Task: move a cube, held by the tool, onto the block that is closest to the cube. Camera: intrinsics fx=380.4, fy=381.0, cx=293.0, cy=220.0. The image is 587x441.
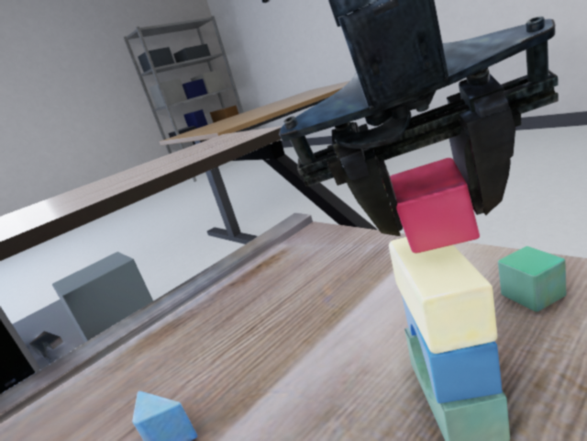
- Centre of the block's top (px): x=432, y=258
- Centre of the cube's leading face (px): x=439, y=229
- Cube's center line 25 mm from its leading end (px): x=427, y=186
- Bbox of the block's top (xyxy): [388, 228, 491, 299]
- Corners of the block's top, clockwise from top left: x=388, y=240, x=439, y=228, x=491, y=283, x=422, y=299
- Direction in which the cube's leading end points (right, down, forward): [0.40, 0.80, 0.45]
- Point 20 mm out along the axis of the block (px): x=426, y=221
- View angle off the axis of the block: 60.0°
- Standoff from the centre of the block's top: 11 mm
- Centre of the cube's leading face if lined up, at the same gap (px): x=428, y=238
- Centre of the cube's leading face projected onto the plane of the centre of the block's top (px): x=442, y=249
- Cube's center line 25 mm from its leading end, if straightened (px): x=432, y=181
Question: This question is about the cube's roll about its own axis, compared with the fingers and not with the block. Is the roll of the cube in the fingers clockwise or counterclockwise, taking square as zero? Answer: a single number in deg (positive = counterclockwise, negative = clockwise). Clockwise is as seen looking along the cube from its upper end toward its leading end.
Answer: -2.3
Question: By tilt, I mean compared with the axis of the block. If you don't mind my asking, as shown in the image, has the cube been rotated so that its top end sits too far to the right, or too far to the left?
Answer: Its top end sits 6.3° too far to the left.
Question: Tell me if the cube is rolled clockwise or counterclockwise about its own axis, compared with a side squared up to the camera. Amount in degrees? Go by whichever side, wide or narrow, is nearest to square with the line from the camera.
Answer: Counterclockwise, 0.6°
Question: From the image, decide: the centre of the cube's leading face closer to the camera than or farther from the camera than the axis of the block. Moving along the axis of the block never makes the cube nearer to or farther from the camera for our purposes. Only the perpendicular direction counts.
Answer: Farther
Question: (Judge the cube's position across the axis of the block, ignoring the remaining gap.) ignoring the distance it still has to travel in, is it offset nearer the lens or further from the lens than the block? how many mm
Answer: further from the lens, 8 mm
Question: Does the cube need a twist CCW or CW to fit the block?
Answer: It needs a 12.1° twist CCW.
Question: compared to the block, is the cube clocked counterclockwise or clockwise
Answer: clockwise
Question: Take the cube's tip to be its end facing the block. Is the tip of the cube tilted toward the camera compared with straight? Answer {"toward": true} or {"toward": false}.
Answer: {"toward": false}
